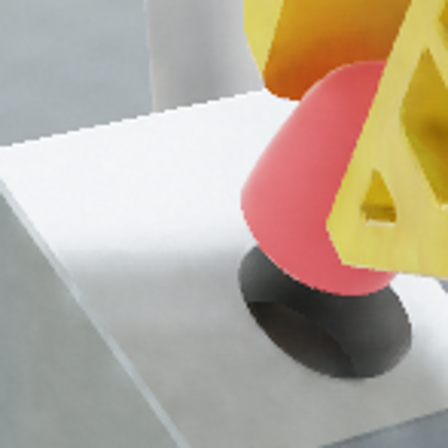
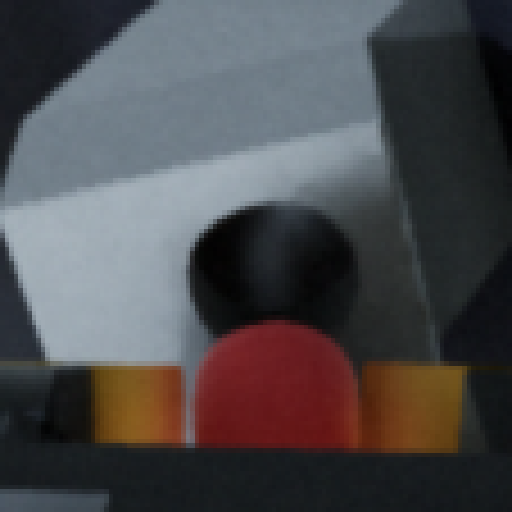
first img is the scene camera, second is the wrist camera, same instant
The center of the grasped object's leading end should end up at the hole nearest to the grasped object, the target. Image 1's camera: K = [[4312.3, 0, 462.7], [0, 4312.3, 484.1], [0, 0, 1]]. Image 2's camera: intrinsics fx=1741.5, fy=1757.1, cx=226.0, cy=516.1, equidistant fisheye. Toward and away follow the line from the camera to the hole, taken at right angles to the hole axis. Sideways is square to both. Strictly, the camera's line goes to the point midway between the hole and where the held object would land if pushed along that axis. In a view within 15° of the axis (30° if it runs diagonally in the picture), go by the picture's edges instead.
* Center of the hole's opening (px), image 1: (326, 305)
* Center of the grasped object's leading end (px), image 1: (319, 230)
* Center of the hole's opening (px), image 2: (273, 280)
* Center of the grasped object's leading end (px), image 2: (276, 391)
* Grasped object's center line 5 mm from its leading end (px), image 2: (275, 418)
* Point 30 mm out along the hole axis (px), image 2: (276, 441)
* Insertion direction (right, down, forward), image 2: [0.01, -0.58, 0.82]
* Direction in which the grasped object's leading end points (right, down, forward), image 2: [0.03, -0.57, 0.82]
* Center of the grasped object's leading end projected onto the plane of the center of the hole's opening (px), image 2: (275, 336)
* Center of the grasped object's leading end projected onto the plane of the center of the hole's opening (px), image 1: (268, 307)

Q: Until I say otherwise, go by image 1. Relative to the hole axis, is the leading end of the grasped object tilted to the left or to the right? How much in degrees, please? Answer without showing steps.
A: 0°

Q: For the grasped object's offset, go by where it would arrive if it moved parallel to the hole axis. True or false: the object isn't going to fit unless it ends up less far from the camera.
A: False

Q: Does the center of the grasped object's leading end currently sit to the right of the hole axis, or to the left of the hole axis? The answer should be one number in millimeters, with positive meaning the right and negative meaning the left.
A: -4.3

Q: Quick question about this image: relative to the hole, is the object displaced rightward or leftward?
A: It's displaced leftward.
